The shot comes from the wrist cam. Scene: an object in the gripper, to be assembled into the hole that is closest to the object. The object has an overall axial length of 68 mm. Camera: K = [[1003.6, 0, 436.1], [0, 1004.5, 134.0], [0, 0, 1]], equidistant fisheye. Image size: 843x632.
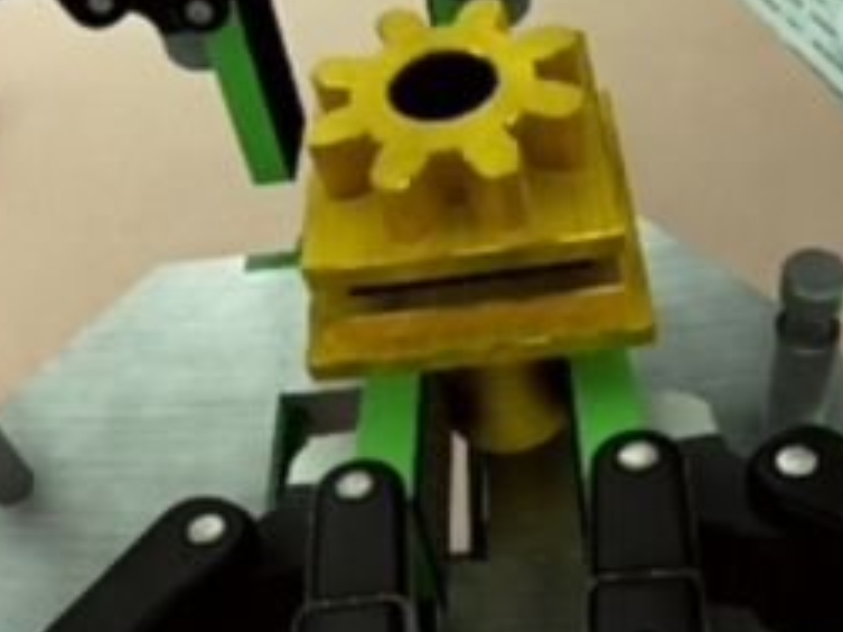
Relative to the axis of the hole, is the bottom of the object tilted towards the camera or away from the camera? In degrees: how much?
away, 5°

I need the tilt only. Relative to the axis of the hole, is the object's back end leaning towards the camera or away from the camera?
towards

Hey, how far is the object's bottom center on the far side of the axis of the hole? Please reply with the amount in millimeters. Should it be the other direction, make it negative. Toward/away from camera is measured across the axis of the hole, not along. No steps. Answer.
+3.5

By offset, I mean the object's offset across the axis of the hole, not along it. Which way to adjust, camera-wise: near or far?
Near.

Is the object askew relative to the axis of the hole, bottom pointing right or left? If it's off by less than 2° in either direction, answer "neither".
neither

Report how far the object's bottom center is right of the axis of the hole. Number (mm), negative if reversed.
+24.8

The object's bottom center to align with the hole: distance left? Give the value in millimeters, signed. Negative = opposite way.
+24.8
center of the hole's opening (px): (374, 472)
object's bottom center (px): (508, 394)
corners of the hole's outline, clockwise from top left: (280, 394), (480, 377), (486, 560), (258, 572)
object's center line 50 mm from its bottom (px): (464, 189)
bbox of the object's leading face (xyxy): [442, 340, 575, 453]
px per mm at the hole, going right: 6.0
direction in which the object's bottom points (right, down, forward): [0.16, 0.72, 0.68]
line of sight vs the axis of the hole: 35°
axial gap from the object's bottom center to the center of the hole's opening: 6.4 mm
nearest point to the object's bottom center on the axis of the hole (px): (366, 451)
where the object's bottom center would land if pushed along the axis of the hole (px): (512, 417)
